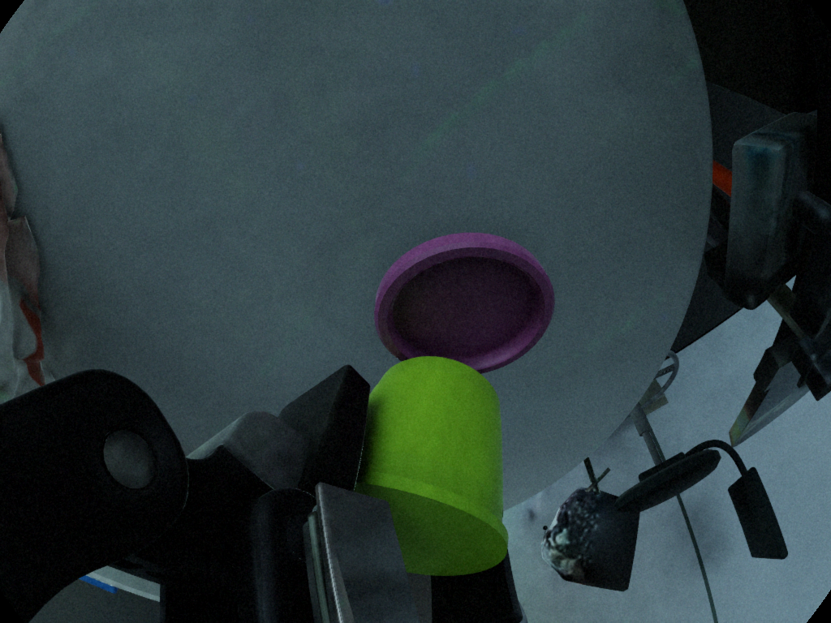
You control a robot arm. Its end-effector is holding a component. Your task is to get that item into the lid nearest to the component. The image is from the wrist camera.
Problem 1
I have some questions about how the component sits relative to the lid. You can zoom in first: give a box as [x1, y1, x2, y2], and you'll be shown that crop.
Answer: [180, 120, 670, 610]
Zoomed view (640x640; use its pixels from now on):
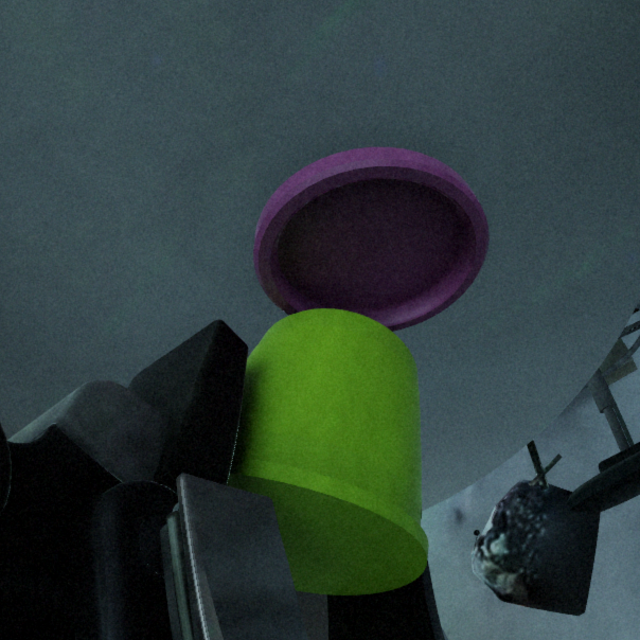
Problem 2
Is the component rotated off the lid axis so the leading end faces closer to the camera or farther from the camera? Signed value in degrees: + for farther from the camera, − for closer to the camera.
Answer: +16
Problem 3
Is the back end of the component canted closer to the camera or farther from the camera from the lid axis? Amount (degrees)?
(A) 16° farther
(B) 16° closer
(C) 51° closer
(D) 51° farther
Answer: B
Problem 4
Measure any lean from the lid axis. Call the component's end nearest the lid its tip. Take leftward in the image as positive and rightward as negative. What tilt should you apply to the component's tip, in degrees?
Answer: 13°
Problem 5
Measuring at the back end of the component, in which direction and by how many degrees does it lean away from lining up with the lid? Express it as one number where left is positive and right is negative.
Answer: +13°
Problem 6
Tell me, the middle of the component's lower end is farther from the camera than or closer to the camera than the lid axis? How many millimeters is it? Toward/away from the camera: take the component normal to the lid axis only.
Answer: Farther, 23.3 mm
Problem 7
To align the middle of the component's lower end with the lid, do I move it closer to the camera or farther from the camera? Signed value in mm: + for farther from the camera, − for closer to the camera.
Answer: -23.3
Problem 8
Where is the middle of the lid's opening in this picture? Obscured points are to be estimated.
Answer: (377, 264)
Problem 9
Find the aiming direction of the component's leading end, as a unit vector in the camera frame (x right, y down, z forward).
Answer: [0.20, -0.47, 0.86]
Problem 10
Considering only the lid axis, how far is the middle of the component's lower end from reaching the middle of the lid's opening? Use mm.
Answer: 8.0 mm
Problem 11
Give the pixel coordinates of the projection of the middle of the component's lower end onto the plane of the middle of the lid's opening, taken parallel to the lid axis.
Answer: (334, 341)
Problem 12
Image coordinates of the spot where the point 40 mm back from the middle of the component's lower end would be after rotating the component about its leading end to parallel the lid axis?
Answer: (361, 538)
